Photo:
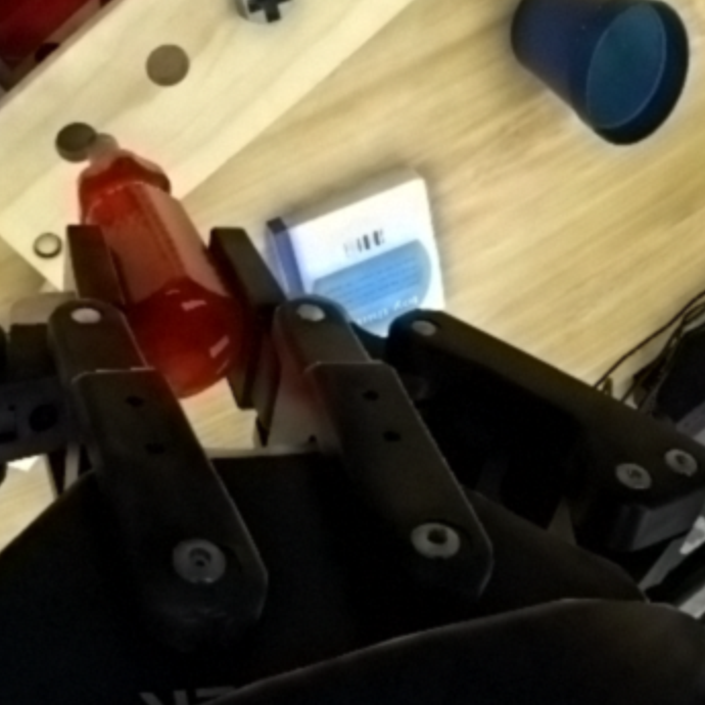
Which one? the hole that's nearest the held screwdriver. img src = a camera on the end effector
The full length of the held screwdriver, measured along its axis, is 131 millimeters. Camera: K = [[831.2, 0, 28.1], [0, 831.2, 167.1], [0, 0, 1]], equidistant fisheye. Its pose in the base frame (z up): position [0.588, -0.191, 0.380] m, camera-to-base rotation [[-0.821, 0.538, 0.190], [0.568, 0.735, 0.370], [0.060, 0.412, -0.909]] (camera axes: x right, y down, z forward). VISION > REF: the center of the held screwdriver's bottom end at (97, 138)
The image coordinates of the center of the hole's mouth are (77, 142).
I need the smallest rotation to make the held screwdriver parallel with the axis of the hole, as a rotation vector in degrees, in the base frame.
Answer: [-6, 2, 0]
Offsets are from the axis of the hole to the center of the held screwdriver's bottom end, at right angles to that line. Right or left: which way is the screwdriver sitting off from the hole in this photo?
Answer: right
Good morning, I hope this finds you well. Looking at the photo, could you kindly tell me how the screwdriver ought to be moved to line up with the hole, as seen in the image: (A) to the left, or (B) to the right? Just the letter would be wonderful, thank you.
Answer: A
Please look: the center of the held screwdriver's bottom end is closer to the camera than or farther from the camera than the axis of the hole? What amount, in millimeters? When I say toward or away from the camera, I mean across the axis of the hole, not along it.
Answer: Closer, 6.4 mm
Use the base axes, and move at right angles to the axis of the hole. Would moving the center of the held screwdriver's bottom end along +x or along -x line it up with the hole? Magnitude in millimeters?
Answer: +x, 8.4 mm
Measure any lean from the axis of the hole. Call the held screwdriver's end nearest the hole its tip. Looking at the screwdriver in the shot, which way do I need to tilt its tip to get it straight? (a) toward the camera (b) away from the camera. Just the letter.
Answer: a
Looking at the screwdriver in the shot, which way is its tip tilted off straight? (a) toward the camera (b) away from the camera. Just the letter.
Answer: b
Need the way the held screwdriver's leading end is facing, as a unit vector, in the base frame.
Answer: [0.04, 0.10, -0.99]
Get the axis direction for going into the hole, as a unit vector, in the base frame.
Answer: [0.00, 0.00, -1.00]
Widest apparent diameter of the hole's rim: 43 px
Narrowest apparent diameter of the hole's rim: 39 px
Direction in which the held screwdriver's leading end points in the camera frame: [-0.04, -0.31, 0.95]
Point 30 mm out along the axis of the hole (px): (88, 180)
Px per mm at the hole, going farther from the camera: 2.7
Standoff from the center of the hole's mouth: 16.3 mm
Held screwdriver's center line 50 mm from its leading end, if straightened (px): (123, 209)
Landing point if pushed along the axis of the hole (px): (91, 120)
